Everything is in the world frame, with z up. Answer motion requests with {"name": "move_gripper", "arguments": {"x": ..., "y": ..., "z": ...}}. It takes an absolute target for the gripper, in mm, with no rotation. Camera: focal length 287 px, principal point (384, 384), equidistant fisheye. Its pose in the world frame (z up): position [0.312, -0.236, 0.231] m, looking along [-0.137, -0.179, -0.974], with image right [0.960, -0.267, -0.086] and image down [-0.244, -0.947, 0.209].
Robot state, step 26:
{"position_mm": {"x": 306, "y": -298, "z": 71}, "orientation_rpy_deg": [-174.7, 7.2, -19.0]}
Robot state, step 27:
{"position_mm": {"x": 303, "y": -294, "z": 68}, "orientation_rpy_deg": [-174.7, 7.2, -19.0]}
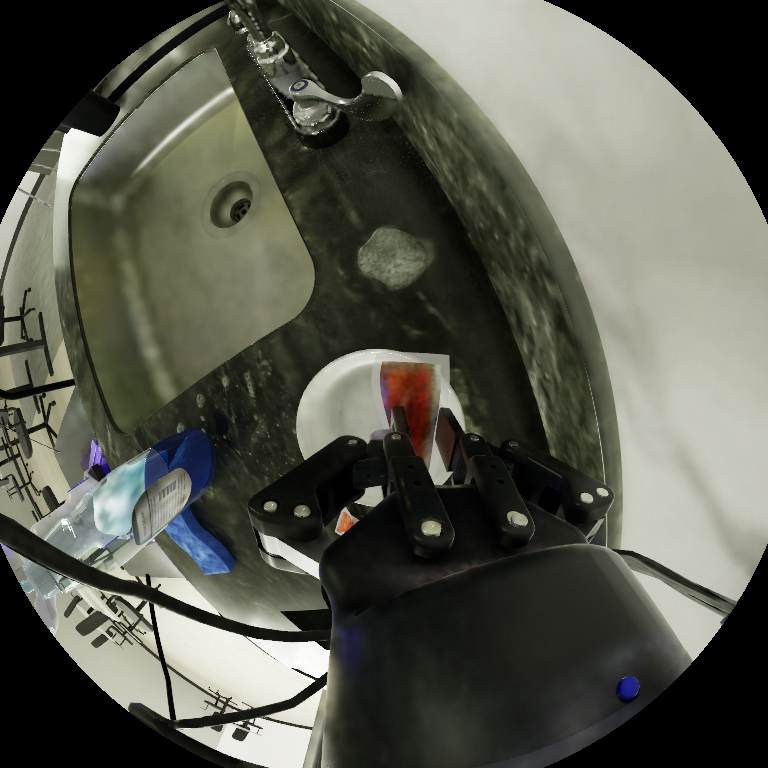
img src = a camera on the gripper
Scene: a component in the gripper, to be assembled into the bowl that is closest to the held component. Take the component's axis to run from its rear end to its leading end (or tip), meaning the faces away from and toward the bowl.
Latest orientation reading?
[-174.7, 7.2, -19.0]
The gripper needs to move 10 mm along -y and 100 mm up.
{"name": "move_gripper", "arguments": {"x": 303, "y": -304, "z": 168}}
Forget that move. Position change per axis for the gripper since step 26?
{"x": -3, "y": 4, "z": -3}
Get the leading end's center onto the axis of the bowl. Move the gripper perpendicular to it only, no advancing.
{"name": "move_gripper", "arguments": {"x": 283, "y": -301, "z": 68}}
